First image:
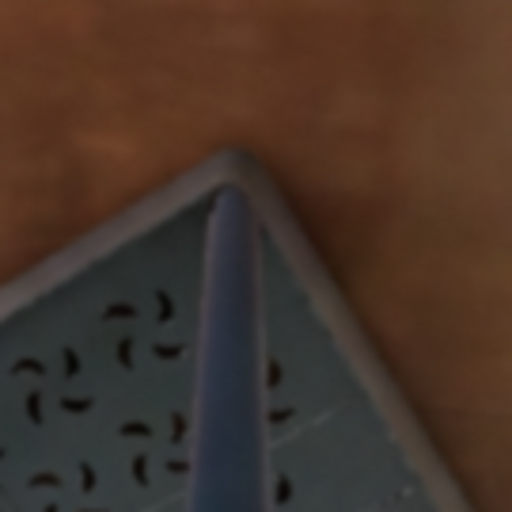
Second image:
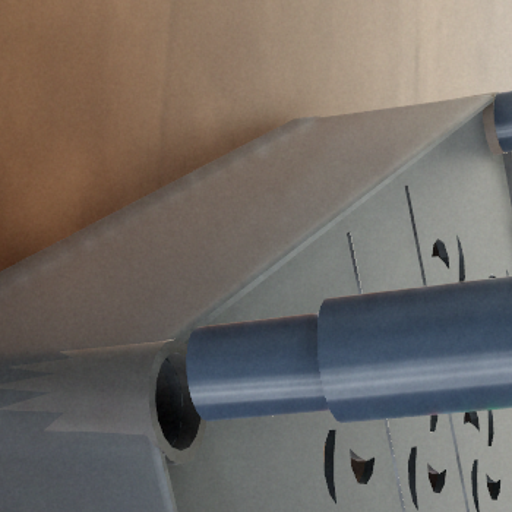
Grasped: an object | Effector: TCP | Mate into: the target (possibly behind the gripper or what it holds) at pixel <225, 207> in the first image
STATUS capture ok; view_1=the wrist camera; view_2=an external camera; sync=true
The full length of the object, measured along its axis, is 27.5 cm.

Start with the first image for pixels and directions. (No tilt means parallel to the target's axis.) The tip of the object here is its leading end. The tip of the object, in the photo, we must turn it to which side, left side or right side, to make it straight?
right
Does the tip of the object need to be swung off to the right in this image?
Yes.
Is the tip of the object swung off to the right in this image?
No.
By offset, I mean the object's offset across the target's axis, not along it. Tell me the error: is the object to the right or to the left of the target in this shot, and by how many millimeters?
To the right, 3.1 millimeters
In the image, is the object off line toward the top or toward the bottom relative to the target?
Toward the top
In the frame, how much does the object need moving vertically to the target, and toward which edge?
1.6 mm, toward the bottom edge
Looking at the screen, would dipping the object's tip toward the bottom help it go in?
Yes
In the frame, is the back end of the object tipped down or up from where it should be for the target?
down
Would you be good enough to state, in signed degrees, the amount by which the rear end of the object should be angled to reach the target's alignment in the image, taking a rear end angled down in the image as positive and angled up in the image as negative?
-6°
